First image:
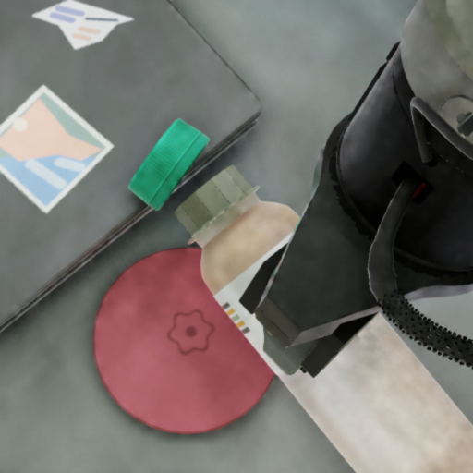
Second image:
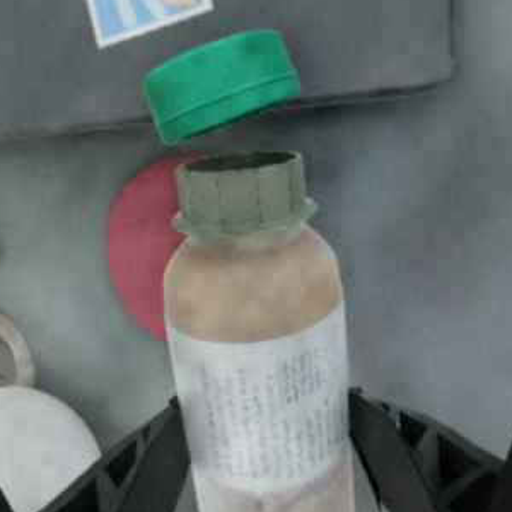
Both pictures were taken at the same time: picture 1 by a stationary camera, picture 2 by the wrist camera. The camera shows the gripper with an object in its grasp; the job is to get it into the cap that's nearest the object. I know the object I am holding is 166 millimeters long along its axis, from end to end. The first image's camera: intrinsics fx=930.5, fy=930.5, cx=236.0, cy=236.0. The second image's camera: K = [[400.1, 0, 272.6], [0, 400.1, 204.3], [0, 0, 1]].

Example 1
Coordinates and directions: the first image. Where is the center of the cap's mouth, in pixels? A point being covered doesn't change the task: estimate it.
(184, 175)

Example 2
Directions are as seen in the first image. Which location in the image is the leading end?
(203, 189)

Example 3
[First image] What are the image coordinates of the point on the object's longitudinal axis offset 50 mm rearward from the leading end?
(274, 276)

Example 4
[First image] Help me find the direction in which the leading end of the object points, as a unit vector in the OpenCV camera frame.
[-0.63, -0.77, 0.03]

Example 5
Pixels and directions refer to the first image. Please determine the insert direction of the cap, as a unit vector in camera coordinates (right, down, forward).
[-0.81, -0.59, -0.07]

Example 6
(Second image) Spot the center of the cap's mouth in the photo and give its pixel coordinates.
(234, 120)

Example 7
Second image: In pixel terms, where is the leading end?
(239, 160)

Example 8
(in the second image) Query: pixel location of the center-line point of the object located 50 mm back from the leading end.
(257, 321)

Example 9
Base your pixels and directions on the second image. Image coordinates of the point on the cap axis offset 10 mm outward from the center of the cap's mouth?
(247, 153)

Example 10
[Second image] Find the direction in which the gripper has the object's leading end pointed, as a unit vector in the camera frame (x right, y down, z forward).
[-0.09, -0.96, -0.26]

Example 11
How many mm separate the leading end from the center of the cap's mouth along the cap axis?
10.8 mm

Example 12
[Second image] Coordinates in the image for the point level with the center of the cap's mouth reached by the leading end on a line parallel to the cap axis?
(224, 123)

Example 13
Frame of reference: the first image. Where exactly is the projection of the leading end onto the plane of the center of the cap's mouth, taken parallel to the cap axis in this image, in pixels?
(183, 175)

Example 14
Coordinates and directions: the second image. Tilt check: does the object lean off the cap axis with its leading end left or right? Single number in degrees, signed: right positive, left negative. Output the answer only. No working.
14.9

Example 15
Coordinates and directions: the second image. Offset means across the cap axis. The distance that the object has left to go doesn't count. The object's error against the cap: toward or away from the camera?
Toward

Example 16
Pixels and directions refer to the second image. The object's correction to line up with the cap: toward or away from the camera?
Away

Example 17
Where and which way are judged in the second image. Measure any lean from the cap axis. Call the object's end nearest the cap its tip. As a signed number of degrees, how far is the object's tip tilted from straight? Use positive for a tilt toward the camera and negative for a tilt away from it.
+4.5°

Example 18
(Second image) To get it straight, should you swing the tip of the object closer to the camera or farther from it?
farther
